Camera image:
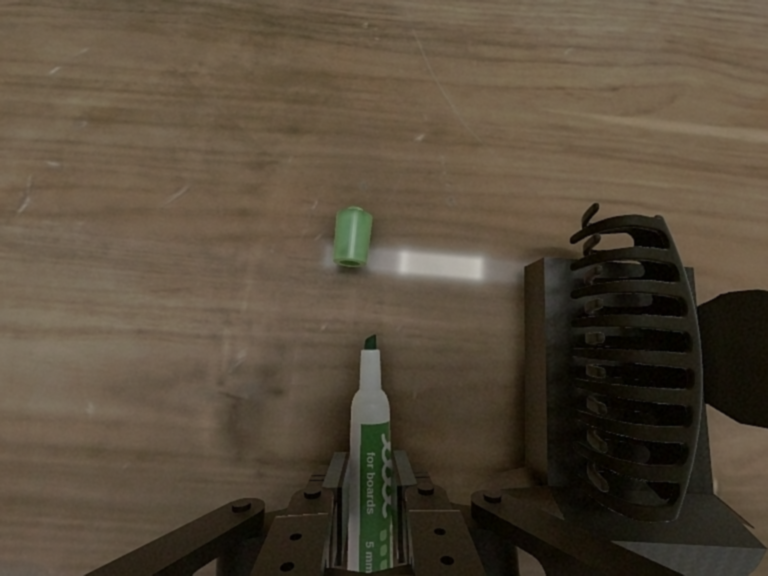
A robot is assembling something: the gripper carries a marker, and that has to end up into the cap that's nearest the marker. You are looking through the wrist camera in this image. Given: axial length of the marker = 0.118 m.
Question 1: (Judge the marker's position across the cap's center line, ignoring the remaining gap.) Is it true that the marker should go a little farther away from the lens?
Yes
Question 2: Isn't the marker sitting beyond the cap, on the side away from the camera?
No
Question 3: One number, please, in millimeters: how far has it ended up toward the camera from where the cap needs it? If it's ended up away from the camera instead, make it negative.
+5.5 mm
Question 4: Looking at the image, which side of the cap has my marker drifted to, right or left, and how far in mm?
Right, 13.0 mm
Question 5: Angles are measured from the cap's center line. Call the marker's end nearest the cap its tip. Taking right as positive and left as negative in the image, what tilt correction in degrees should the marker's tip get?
5°
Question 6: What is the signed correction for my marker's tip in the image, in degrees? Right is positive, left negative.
5°
